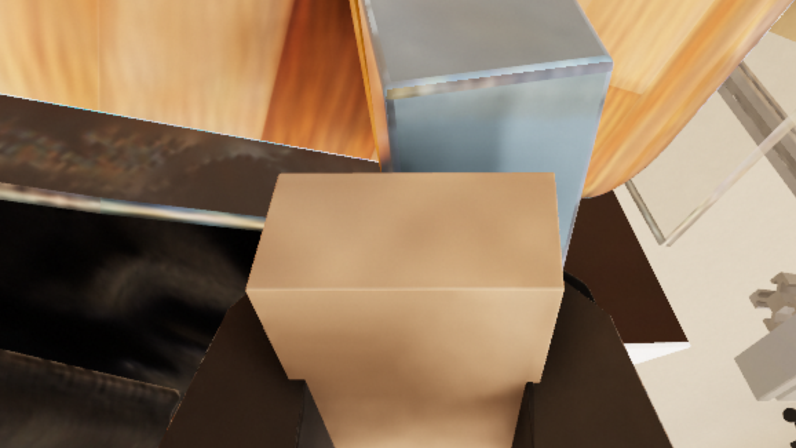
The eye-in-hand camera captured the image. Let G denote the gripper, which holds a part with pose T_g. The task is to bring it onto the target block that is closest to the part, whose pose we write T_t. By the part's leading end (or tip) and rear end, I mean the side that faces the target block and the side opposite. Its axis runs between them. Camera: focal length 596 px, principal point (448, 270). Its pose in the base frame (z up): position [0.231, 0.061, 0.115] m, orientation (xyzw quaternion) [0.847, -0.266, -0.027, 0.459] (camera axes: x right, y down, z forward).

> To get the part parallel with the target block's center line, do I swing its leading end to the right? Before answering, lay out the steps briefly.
Leading end at (426, 320)
10 mm back along its center line: (424, 384)
If it were straight, that would be at (439, 383)
The difference has a component of 14.8 px to the left
At about 7.39 px/mm, that's 14.8 / 7.39 = 2.0 mm
Its rear end leans asin(2.0 / 10) = 12° that way, so its leading end points to the right
Answer: No

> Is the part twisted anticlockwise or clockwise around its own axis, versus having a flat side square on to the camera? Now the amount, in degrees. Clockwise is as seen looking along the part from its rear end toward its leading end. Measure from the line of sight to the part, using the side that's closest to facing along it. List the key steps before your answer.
Across its leading end, its midline runs from (326, 320) to (526, 321)
Square to the camera, that would run from (325, 317) to (526, 323)
So it's rolled about 3° anticlockwise
Answer: Anticlockwise, 3°

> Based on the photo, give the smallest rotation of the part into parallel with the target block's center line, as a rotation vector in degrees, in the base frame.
[6, 10, 0]

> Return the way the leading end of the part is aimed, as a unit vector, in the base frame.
[0.17, -0.11, -0.98]

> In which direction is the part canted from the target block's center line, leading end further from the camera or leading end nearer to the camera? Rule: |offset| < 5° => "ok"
ok

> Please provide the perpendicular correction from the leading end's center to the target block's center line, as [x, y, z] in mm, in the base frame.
[11.6, -5.1, 0.0]

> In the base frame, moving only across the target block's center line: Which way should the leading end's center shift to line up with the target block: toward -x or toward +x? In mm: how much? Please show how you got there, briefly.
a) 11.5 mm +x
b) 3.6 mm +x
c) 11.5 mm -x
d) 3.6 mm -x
Move to the right ≈ 12.6 mm, along [0.94, -0.34, 0.00]
Move further from the camera ≈ 0.9 mm, along [-0.34, -0.94, 0.00]
x: 12.6 × 0.94 + 0.9 × -0.34 = 11.5 mm
Answer: a

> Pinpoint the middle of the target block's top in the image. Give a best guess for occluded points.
(490, 236)

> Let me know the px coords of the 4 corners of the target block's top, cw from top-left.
(380, 90), (620, 57), (553, 320), (411, 346)

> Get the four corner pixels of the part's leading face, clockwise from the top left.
(277, 170), (555, 170), (510, 406), (353, 405)

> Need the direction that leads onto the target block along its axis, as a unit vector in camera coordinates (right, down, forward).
[-0.20, -0.79, 0.58]

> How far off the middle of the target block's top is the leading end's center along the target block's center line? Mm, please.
12.5 mm

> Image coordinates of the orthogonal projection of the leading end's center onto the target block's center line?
(511, 301)

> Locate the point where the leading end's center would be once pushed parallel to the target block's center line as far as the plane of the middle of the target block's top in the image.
(412, 254)
